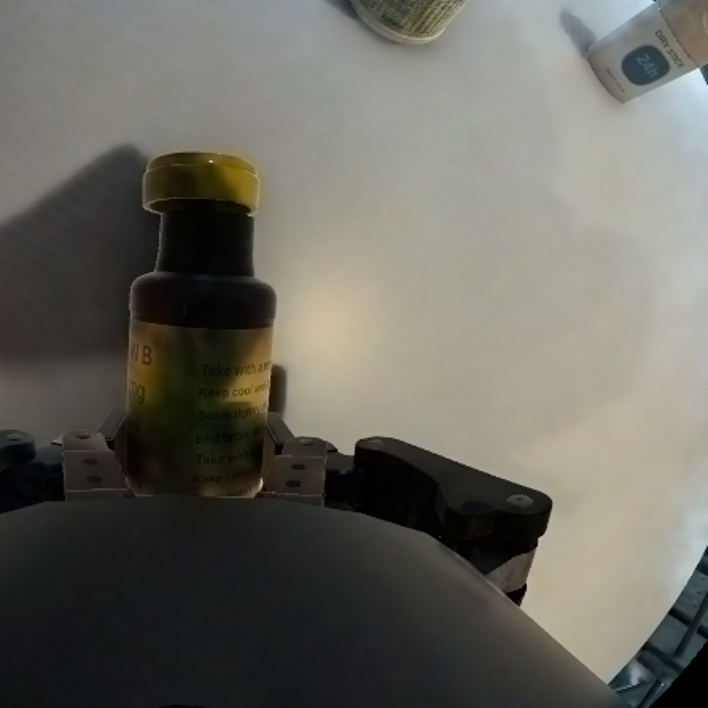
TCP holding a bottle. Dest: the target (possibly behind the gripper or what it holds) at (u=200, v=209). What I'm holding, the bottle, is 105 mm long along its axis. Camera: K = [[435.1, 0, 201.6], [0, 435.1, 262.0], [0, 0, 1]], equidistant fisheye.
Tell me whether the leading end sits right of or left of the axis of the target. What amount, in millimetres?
right, 3.0 mm
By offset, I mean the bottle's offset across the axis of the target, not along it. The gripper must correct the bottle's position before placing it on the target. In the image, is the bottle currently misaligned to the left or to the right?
To the right
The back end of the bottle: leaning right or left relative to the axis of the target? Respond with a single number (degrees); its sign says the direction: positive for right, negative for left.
-1
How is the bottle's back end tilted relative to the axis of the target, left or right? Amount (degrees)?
left, 1°
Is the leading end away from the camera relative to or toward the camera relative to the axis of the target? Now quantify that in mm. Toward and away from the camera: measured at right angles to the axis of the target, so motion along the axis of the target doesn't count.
Can't tell exactly from this view: somewhere between 8.0 mm toward and 5.0 mm away. I'd look again from closer, or from another side.
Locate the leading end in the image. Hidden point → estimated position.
(208, 217)
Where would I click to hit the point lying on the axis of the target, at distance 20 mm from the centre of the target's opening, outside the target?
(197, 265)
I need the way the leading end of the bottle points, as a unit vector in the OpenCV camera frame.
[0.06, -1.00, 0.04]
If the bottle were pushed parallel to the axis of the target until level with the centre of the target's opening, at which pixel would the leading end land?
(208, 206)
